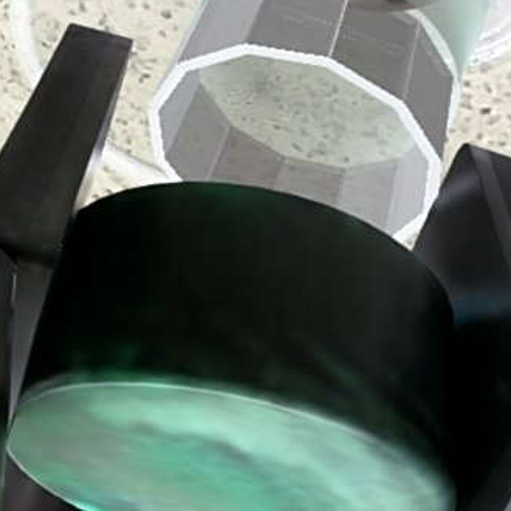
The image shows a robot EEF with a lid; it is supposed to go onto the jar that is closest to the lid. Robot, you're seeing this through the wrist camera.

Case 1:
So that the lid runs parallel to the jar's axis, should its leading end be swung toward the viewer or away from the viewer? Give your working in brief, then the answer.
If it were straight, the lid would be seen about 59° from end-on
It's seen about 63° from end-on
Its tail end leans 63 - 59 = 4° away from the viewer, so its leading end points toward the viewer
Answer: Away

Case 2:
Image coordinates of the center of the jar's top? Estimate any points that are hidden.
(288, 160)

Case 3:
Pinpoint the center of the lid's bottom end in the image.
(247, 299)

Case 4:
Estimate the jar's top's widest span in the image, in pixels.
303

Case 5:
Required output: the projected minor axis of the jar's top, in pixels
195

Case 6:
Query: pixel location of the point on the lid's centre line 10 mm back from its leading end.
(230, 400)

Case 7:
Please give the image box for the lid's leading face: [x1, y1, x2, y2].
[52, 176, 452, 393]

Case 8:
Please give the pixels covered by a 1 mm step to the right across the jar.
8.5

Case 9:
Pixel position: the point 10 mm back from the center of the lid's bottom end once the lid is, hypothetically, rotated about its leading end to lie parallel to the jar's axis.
(217, 394)

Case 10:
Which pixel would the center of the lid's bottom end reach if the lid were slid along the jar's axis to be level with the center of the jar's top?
(290, 160)
